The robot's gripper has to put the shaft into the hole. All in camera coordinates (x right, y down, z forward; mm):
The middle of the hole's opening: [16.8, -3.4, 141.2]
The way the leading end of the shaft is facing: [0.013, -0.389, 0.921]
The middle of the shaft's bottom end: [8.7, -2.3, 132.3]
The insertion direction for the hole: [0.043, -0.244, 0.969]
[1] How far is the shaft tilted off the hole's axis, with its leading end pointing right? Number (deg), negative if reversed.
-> -2

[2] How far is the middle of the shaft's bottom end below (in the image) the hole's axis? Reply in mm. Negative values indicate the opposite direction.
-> -1

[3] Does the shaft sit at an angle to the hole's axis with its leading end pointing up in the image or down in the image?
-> up

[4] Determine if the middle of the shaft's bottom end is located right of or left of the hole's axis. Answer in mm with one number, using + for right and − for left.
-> -8
